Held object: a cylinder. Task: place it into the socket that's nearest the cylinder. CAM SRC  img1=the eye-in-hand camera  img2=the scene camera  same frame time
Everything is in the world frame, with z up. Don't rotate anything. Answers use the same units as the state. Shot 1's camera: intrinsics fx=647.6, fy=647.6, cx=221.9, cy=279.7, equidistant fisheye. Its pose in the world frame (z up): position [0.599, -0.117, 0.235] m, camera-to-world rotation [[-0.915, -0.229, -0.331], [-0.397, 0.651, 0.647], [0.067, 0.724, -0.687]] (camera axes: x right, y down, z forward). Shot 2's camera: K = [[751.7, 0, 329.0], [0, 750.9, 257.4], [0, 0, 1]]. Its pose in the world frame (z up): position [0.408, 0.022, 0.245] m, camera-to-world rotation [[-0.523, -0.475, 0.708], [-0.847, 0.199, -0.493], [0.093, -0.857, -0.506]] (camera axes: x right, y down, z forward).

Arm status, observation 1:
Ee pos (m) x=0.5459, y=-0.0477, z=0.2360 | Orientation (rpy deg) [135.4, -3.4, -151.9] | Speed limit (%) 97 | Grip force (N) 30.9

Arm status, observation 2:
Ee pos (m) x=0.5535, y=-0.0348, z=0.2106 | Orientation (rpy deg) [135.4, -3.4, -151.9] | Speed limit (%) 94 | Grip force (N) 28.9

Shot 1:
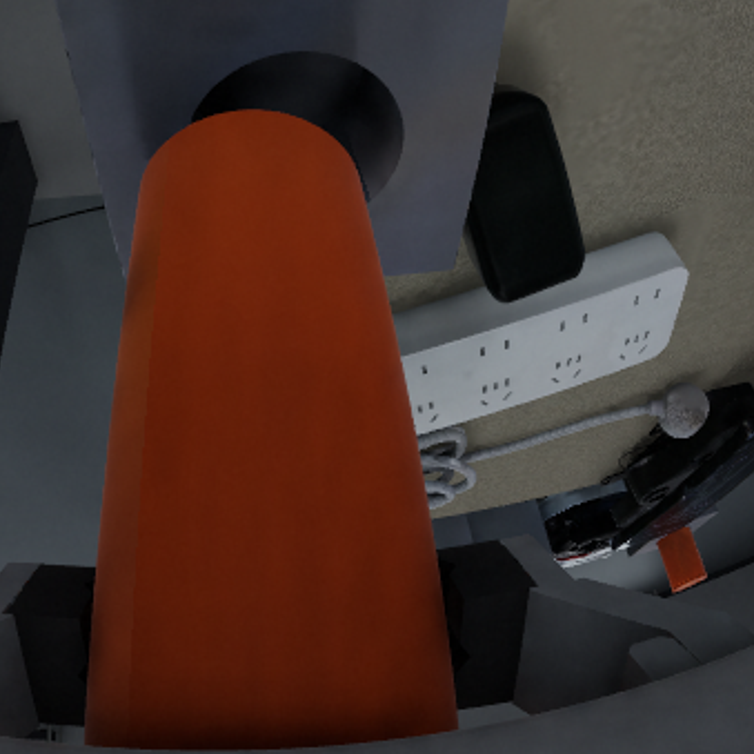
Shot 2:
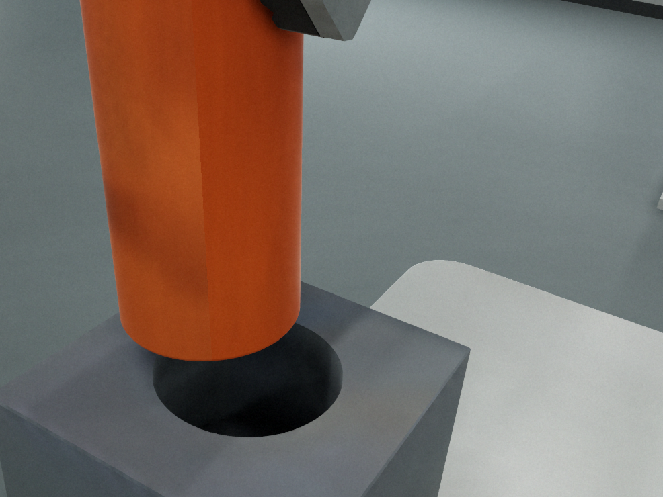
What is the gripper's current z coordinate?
0.2106 m
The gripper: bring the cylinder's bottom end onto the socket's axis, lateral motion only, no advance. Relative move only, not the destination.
x=-0.0099, y=-0.0064, z=0.0000
